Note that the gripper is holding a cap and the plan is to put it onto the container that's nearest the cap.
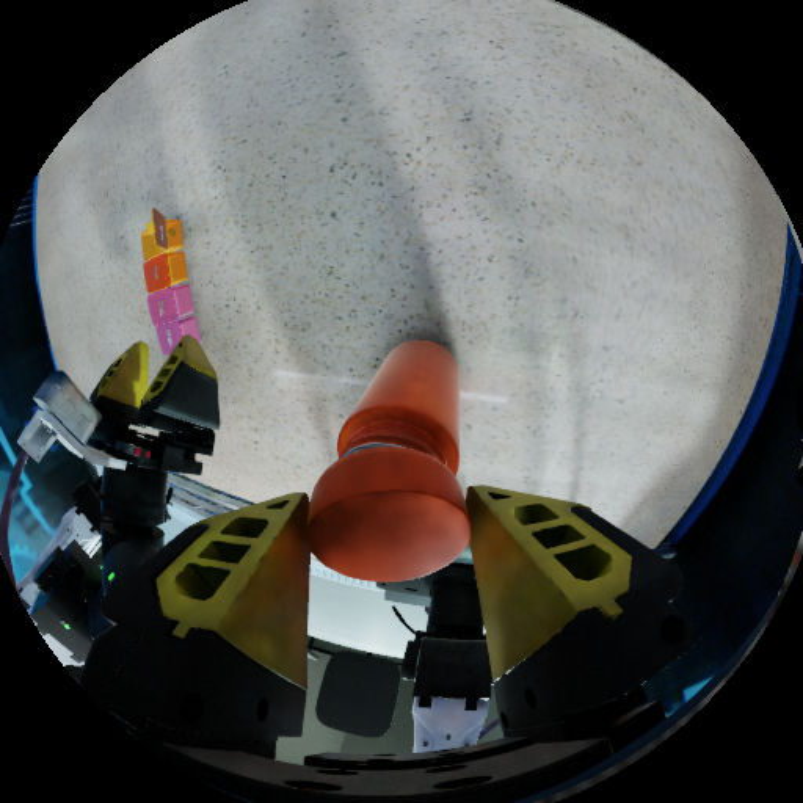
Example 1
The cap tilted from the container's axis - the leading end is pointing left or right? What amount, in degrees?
Left, 14 deg

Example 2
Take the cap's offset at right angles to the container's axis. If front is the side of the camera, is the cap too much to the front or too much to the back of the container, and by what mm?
Too much to the front, 2.7 mm.

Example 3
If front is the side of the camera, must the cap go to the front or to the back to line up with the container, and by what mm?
To the back, 2.7 mm.

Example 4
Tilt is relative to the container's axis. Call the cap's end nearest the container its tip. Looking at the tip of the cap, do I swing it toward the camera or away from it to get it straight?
Toward
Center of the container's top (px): (387, 489)
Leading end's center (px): (387, 503)
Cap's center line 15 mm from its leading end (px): (389, 538)
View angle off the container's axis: 47 deg
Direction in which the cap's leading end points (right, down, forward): [-0.08, -0.48, 0.88]
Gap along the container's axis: 8.9 mm
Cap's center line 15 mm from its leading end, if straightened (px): (376, 537)
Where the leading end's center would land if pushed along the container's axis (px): (392, 485)
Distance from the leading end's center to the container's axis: 3.0 mm
